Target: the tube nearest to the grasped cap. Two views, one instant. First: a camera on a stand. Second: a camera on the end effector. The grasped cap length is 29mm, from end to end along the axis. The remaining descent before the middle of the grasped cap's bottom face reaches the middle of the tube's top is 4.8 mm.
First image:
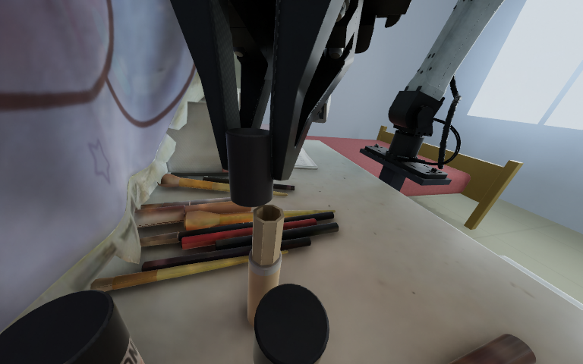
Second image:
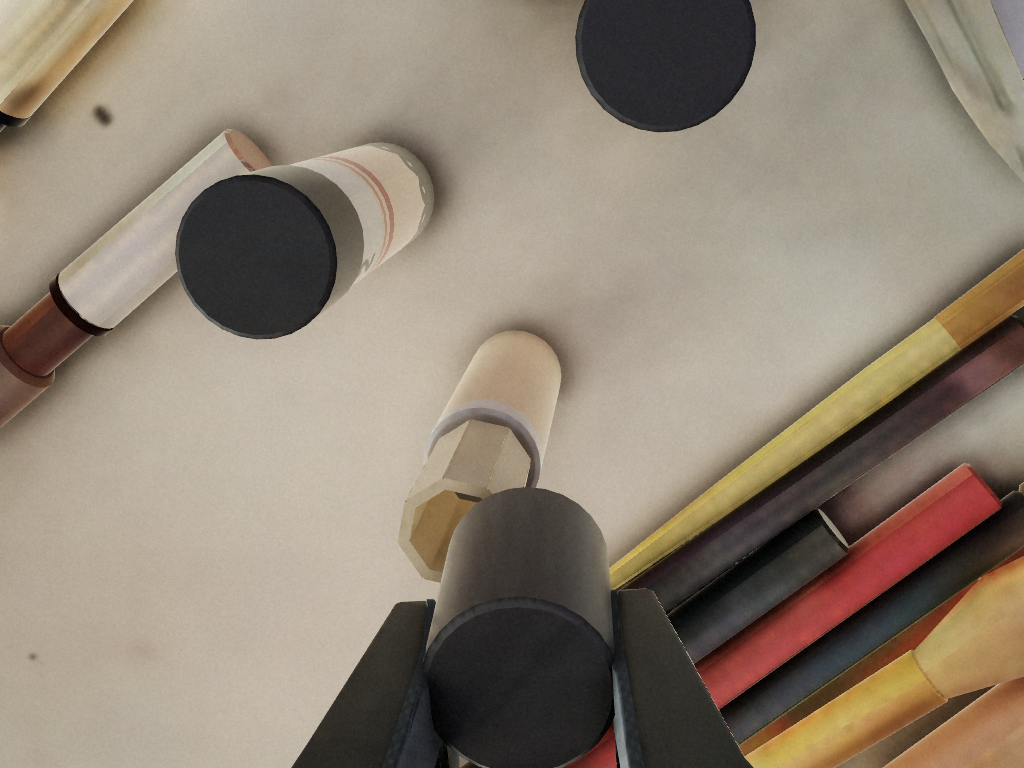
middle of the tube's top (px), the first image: (268, 213)
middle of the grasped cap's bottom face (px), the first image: (252, 197)
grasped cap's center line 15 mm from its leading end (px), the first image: (251, 165)
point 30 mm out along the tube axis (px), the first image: (274, 147)
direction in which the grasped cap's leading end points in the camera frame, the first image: [-0.07, 0.91, 0.40]
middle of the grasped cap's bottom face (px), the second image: (528, 560)
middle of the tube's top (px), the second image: (454, 534)
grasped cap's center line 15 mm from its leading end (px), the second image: (524, 620)
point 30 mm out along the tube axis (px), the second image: (408, 651)
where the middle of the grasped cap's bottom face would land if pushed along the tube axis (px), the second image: (531, 544)
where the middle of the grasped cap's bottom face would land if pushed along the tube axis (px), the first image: (251, 205)

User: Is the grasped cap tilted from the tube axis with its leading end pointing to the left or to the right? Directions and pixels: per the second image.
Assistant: left

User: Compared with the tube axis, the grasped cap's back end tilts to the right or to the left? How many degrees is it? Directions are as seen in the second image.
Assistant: 4° right

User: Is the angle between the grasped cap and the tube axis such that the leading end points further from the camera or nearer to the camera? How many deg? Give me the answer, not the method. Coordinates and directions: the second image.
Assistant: 0°

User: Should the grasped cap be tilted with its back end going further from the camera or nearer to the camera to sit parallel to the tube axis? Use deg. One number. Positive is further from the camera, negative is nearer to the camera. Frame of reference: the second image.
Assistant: 0
